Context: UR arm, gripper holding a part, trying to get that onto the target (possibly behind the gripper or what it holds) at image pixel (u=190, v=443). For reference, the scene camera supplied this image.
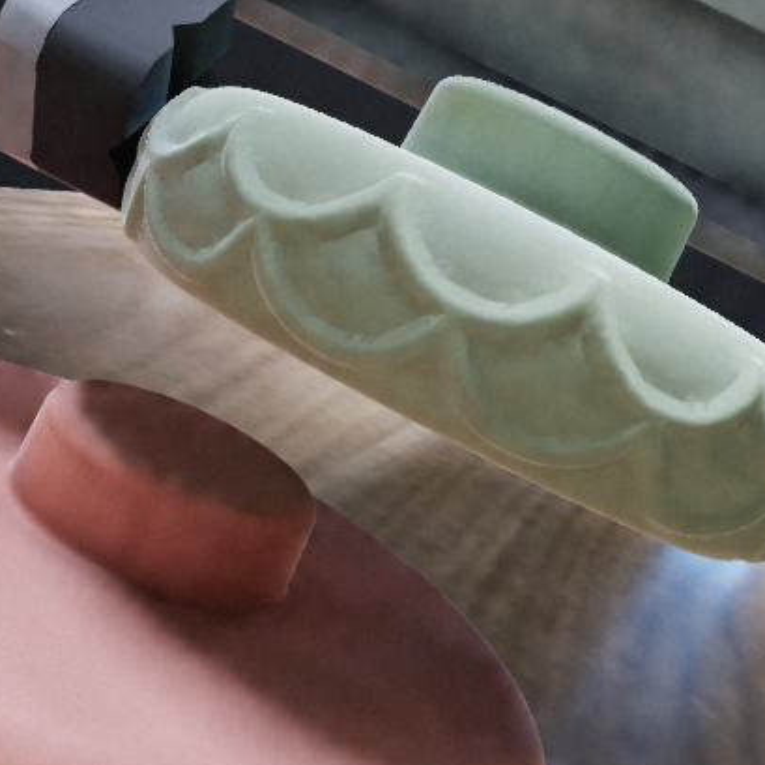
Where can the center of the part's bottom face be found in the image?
[432, 408]

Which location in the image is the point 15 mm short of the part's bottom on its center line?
[510, 259]

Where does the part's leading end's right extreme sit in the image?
[737, 565]

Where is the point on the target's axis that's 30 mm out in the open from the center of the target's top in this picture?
[339, 129]

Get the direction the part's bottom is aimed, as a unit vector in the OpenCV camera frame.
[-0.46, 0.88, 0.10]

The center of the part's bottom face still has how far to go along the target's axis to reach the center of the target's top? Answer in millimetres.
11.1 mm

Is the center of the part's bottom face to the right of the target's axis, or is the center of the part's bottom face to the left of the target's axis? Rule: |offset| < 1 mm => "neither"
Right

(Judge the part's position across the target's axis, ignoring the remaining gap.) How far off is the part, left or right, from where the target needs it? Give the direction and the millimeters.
17.8 mm right

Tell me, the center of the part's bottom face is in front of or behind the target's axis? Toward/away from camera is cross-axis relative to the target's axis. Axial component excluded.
Behind

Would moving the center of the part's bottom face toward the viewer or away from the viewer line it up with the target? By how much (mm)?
6.4 mm toward

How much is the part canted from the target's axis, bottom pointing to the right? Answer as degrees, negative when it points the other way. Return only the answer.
-1

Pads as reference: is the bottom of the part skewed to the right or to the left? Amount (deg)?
0 degrees

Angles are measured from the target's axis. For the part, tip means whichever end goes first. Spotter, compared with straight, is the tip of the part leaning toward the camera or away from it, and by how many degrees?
Toward the camera, 8°
